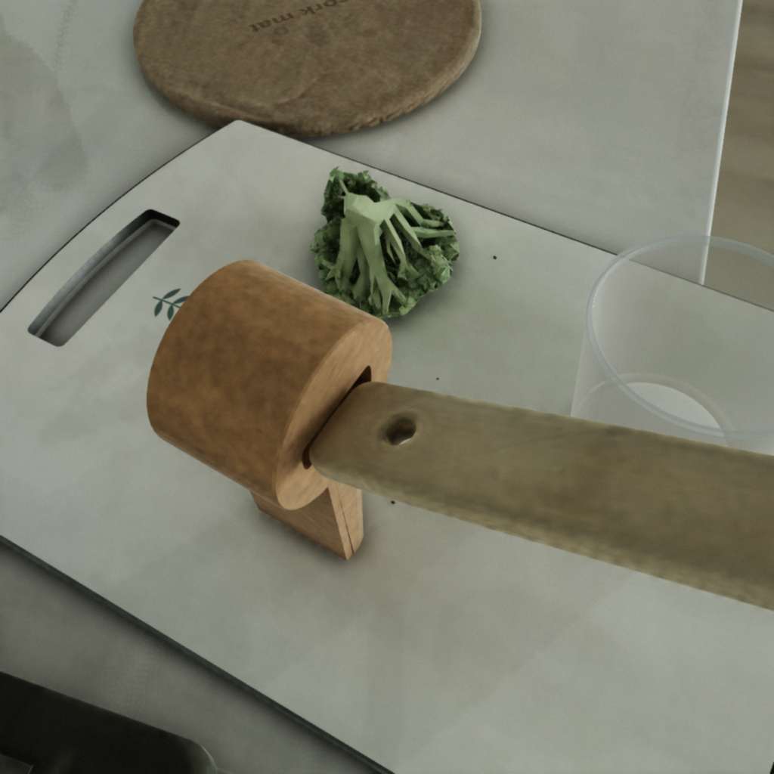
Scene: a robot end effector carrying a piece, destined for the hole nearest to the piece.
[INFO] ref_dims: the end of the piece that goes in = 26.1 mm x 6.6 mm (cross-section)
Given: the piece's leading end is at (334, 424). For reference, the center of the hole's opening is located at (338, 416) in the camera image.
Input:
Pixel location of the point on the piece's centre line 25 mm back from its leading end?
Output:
(423, 445)

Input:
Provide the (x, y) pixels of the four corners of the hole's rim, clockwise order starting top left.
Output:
(370, 361), (372, 383), (304, 473), (300, 453)

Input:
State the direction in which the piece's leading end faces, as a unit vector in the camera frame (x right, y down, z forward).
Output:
[-0.77, -0.15, 0.61]

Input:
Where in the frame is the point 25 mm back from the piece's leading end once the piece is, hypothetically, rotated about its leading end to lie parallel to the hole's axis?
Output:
(430, 474)

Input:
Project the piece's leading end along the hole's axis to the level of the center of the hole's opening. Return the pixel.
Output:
(327, 420)

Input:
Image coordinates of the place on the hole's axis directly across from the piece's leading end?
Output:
(345, 420)

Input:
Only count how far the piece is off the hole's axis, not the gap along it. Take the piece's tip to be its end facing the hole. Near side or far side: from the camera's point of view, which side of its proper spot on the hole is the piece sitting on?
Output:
Near side

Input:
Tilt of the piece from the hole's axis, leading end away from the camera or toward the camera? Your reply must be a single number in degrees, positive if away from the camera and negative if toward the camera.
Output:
22
